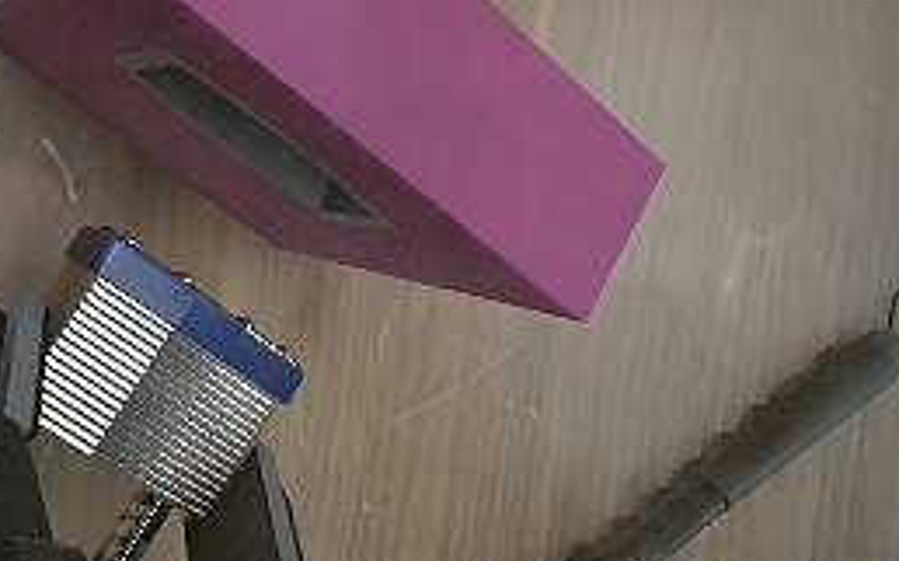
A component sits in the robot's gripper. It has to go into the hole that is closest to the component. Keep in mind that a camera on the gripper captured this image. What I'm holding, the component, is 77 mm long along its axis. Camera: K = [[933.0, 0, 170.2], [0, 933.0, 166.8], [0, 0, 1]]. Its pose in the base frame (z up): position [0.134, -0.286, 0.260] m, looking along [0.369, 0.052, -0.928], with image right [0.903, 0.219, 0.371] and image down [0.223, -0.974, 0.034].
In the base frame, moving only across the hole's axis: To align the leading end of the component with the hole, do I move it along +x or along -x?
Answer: -x

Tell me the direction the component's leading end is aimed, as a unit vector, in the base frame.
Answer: [0.38, 0.93, 0.03]

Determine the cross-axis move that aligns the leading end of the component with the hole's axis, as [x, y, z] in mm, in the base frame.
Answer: [-5.1, 1.9, -2.4]

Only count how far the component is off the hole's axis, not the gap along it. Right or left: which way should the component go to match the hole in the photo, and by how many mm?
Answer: Left, 6 mm

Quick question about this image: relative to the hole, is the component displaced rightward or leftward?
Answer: It's displaced rightward.

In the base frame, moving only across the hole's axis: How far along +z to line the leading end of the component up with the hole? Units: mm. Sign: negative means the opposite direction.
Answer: -2

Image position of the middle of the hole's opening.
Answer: (255, 144)

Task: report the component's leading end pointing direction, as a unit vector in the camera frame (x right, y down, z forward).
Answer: [0.55, -0.82, 0.16]

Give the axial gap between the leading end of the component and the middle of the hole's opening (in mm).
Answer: 32 mm

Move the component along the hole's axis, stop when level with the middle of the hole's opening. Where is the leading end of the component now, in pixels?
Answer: (279, 158)

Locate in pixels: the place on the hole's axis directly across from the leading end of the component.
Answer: (176, 272)

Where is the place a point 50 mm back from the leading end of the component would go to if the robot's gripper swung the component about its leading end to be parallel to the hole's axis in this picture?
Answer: (69, 508)
